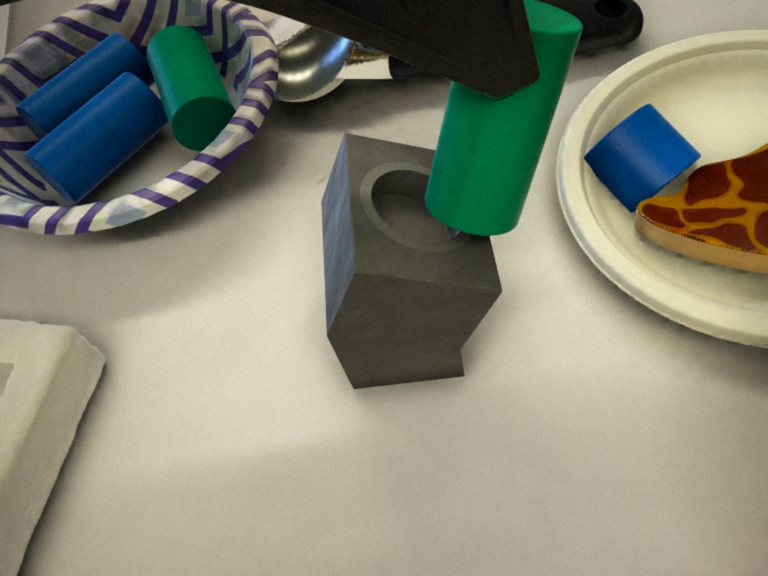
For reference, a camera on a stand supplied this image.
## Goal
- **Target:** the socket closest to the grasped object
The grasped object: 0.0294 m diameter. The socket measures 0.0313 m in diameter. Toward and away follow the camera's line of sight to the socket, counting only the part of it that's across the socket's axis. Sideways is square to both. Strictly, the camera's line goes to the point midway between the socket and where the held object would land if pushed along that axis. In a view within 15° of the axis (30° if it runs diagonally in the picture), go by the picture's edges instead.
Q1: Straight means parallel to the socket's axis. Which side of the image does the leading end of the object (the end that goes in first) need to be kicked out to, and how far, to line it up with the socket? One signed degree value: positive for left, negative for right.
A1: 12°

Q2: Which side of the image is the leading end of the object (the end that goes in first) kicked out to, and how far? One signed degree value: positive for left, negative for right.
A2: -12°

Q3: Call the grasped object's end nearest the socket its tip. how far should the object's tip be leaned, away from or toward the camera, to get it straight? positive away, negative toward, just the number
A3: +10°

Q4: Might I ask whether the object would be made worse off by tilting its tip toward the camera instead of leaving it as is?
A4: Yes

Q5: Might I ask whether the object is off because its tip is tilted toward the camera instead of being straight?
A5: Yes

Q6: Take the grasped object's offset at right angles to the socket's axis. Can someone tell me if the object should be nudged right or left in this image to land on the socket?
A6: It should be nudged left.

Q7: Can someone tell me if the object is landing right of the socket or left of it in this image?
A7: It's landing right of it.

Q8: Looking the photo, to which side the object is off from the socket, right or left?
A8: Right

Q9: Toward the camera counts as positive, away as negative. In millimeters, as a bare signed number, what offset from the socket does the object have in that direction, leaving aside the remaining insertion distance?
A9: 1

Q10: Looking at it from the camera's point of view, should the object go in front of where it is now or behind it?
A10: behind

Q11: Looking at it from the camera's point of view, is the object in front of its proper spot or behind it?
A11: front
